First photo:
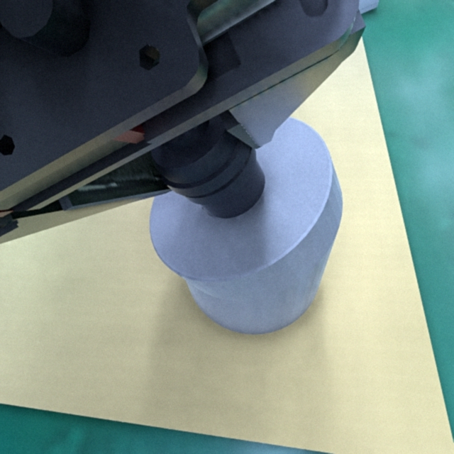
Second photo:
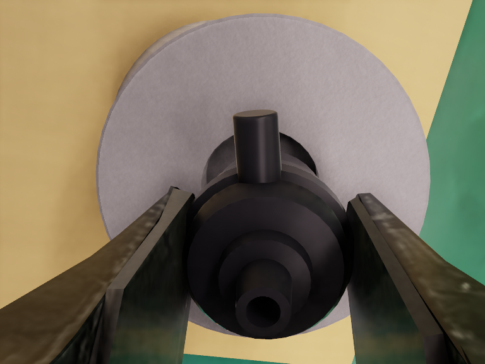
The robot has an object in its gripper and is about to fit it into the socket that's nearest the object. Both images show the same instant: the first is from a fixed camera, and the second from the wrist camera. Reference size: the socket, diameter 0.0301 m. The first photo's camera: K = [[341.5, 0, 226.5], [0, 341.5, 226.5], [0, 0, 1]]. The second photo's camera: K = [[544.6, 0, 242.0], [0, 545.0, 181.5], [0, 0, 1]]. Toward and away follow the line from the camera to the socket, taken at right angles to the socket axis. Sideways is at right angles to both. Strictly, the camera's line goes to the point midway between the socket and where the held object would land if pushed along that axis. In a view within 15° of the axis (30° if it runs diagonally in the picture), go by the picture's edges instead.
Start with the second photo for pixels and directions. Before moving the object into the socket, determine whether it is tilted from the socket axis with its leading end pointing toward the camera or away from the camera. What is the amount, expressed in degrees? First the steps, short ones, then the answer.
If it were straight, the object would be seen about 16° from end-on
It's seen about 20° from end-on
Its tail end leans 20 - 16 = 4° away from the camera, so its leading end points toward the camera
So: Toward, 4 deg
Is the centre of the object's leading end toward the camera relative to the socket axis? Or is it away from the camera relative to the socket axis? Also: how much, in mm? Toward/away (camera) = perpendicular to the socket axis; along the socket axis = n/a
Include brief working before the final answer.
The second photo: leading end at (267, 206), socket at (260, 188)
The first photo: leading end at (232, 187), socket at (230, 187)
Let g be the gap along the axis, d the offset away from the second photo's camera, and s the offset to the right in the second photo
s ≈ 2.2 mm
In the second photo it looks 4.3 mm out along the axis: 0.25 g + 0.97 d - 0.03 s = 4.3
In the first photo it looks -0.6 mm out along the axis: 0.71 g - 0.66 d - 0.25 s = -0.6
Solving: g = 3.3 mm, d = 3.6 mm
So: Away, 3.6 mm
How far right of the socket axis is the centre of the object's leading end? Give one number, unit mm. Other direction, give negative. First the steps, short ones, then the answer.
Leading end at (267, 206), socket at (260, 188)
Gap along the axis ≈ 3.3 mm
Pushed straight in, it lands at (267, 202)
Its miss has a component of 8.7 px right
Scale that way ≈ 3.93 px/mm
Offset = 8.7 / 3.93 = 2.2 mm
So: 2.2
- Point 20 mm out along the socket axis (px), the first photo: (207, 158)
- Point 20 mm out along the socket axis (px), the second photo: (257, 210)
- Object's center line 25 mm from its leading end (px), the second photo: (266, 247)
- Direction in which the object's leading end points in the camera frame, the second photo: [0.06, -0.30, 0.95]
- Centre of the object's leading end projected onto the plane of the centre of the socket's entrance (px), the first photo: (236, 192)
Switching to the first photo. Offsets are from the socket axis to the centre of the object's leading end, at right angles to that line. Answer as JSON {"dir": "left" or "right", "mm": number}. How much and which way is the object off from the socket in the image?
{"dir": "right", "mm": 0.8}
